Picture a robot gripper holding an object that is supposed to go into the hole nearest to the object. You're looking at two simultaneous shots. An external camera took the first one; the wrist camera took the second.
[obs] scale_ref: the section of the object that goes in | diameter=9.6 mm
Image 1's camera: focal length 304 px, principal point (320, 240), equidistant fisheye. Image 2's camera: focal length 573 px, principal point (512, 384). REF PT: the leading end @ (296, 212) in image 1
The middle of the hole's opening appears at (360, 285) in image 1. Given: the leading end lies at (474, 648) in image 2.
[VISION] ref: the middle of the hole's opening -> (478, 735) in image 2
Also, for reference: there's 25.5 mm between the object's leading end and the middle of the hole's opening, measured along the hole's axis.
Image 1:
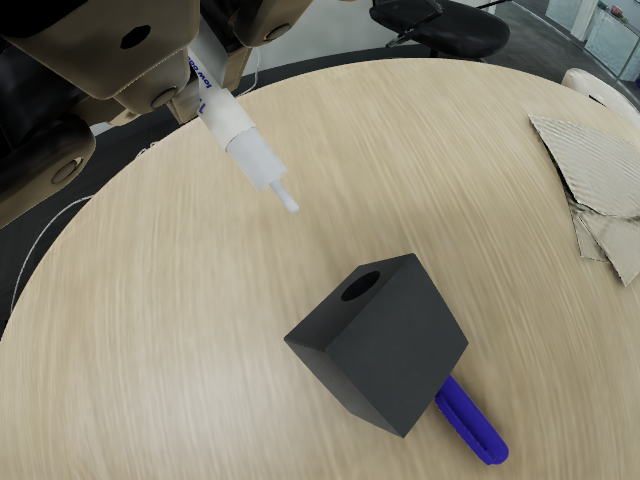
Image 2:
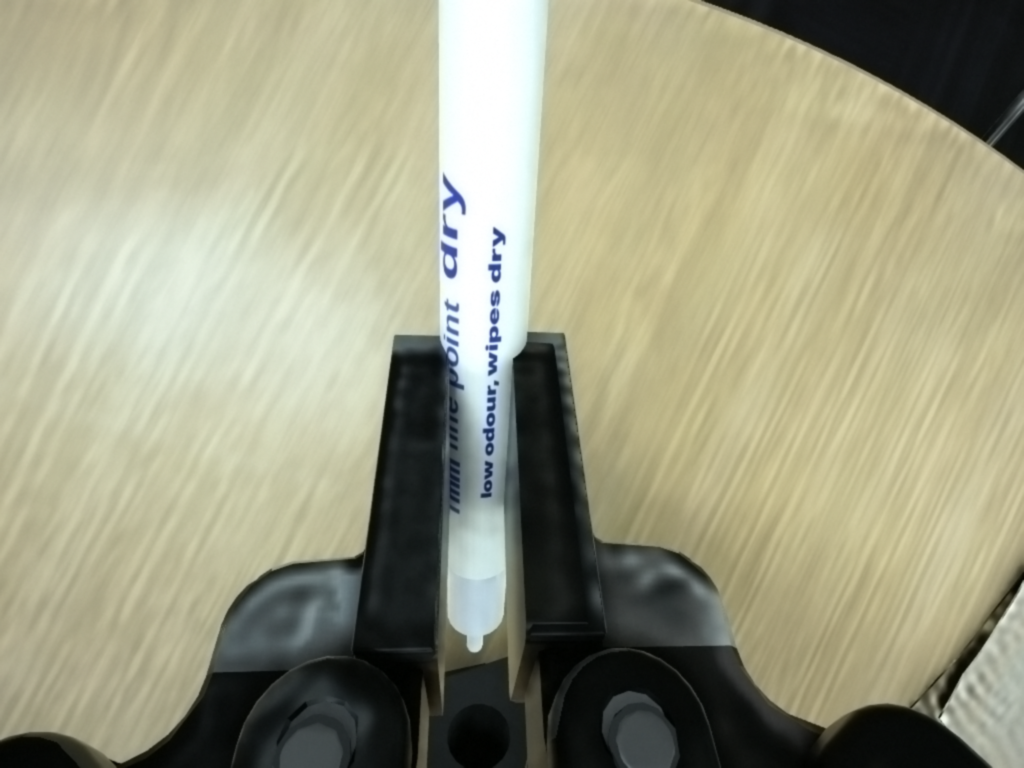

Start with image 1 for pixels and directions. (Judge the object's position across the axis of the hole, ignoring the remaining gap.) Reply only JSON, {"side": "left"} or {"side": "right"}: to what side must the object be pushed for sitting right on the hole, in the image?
{"side": "right"}

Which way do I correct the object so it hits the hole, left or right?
right

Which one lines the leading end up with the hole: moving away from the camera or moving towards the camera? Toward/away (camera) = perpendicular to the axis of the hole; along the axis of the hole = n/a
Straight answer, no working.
towards

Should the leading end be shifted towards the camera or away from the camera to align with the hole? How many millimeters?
2.3 mm towards

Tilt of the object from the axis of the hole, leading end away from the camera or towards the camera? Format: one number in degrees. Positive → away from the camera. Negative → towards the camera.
-1

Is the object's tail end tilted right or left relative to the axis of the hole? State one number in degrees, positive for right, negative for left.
-1
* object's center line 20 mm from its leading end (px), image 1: (252, 153)
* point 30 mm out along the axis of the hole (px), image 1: (293, 193)
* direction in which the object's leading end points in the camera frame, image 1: [0.60, 0.79, 0.10]
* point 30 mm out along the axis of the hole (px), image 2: (484, 647)
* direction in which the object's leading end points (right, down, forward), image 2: [-0.05, 0.85, 0.52]
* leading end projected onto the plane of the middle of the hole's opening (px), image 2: (470, 722)
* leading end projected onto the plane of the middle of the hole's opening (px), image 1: (352, 288)

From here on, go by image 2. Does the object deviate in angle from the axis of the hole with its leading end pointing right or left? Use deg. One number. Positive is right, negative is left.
+1

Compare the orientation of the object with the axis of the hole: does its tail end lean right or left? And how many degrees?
1° left
